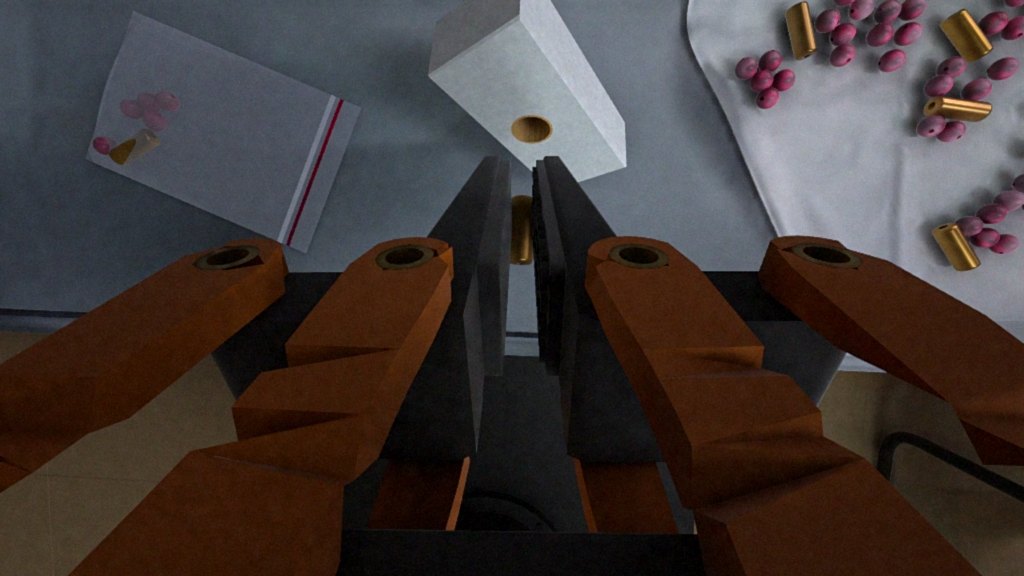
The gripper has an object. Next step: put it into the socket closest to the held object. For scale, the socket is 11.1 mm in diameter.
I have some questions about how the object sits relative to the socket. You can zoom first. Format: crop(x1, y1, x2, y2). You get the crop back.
crop(380, 50, 640, 310)
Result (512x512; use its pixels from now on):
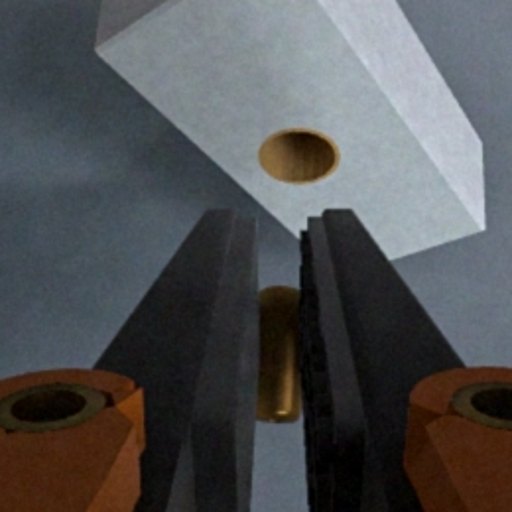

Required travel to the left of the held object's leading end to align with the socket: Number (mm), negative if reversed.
-2

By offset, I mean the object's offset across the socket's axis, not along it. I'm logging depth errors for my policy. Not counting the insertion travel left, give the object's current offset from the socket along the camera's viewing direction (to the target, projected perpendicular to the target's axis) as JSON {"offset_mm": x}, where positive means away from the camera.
{"offset_mm": 3}

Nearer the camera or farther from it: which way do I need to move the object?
Nearer the camera.

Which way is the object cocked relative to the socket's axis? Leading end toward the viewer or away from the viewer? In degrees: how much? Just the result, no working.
14° toward

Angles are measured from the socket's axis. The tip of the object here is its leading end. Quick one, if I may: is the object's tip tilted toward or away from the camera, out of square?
Toward

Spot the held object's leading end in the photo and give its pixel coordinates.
[281, 291]

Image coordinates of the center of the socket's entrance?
[299, 157]

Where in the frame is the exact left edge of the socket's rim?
[262, 156]

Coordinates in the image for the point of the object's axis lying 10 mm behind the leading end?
[278, 357]

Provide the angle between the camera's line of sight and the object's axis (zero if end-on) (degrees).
73

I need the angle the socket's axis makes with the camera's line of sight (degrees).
50

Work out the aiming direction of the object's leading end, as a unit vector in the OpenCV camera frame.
[0.04, -1.00, 0.06]

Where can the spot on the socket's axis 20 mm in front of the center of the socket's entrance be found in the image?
[293, 272]

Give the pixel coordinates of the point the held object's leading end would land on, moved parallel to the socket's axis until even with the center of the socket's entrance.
[287, 169]

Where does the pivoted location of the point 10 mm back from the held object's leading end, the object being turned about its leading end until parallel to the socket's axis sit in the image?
[278, 352]
